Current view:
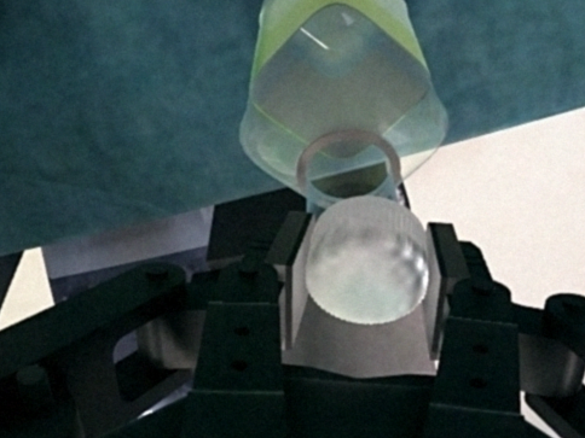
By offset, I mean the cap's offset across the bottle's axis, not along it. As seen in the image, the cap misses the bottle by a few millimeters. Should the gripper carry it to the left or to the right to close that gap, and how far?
To the left, 3.5 mm
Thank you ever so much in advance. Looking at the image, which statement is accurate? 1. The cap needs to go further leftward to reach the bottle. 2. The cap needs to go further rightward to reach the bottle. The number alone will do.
1
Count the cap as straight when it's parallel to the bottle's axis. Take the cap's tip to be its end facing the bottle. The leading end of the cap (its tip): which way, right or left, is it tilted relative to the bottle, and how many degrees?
Right, 8°
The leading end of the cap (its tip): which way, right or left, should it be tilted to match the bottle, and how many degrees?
Left, 8°
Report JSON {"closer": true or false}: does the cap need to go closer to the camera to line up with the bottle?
{"closer": true}
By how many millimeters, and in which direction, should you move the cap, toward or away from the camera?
6.0 mm toward the camera
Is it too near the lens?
No
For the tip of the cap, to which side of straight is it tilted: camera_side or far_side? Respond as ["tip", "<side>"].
["tip", "far_side"]
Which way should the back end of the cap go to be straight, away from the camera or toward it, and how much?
Away from the camera, 8 degrees.
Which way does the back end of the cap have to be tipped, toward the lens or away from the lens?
Away from the lens
